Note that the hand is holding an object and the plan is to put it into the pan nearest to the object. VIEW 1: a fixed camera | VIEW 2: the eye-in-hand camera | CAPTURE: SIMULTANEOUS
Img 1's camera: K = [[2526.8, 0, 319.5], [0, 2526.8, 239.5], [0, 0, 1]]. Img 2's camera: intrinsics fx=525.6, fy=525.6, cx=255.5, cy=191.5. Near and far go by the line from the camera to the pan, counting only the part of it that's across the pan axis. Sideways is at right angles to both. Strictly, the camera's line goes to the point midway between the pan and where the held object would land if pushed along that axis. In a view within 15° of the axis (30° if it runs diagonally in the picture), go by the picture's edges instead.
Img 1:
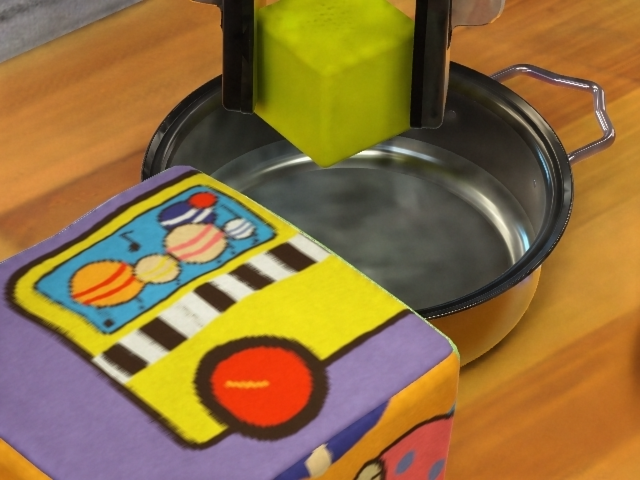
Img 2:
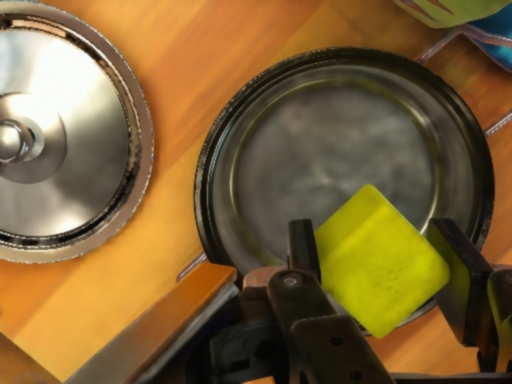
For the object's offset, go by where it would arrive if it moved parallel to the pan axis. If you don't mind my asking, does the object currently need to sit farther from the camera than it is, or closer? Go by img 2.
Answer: closer

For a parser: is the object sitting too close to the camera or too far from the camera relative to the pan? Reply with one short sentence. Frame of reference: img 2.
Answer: It is too far from the camera.
